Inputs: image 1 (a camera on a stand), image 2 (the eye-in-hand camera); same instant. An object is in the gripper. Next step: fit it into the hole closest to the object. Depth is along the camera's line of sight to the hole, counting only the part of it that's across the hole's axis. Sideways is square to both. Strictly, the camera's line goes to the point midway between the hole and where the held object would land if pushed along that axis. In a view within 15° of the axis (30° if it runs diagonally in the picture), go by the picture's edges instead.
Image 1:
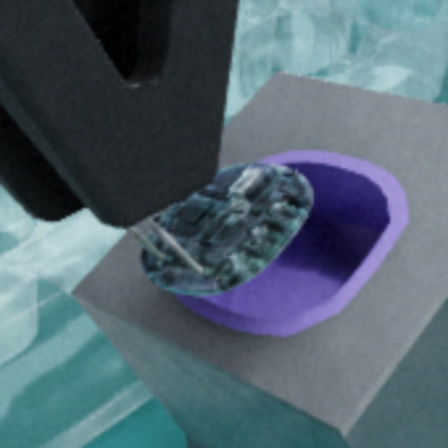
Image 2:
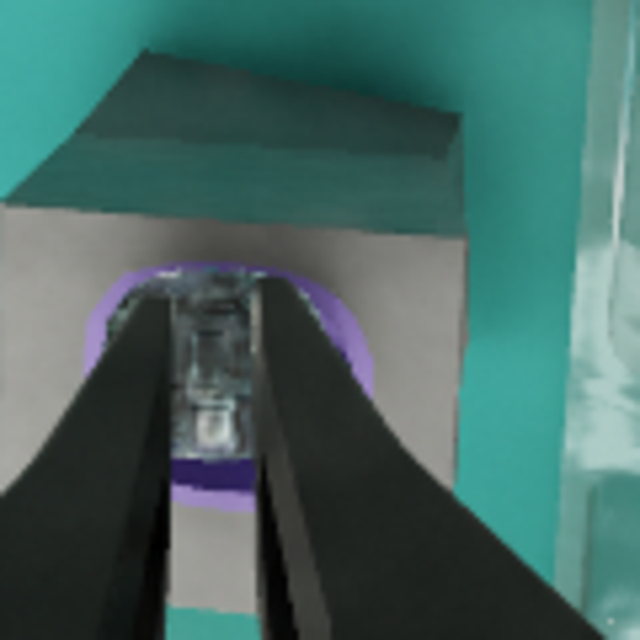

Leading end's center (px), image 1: (227, 228)
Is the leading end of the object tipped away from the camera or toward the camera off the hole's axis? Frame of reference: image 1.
Toward
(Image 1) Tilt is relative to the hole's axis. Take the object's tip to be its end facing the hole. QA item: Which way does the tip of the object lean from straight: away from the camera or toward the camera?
The tip leans 6° toward the camera.
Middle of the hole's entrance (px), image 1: (284, 234)
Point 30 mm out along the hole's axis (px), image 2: (186, 533)
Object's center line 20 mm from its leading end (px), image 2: (213, 458)
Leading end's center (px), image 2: (213, 363)
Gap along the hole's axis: 8 mm
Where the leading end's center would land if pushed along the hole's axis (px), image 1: (255, 271)
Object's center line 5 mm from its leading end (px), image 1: (205, 199)
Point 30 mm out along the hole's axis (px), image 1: (175, 61)
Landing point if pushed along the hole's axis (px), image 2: (222, 334)
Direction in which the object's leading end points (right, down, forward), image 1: [0.50, 0.75, 0.43]
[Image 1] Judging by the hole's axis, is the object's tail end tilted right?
No
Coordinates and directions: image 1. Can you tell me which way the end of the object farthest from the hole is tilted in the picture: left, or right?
Left
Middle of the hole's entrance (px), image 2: (223, 388)
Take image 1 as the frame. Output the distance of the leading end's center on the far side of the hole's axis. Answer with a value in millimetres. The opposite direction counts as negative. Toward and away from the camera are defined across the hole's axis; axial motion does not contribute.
-3
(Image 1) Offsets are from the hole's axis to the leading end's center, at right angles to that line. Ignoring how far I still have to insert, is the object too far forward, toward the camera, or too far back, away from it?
It's too far forward.
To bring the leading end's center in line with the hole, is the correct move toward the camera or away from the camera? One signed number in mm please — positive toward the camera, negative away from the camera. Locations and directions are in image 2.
-6
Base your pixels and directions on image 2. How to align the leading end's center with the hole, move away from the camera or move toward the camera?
Away
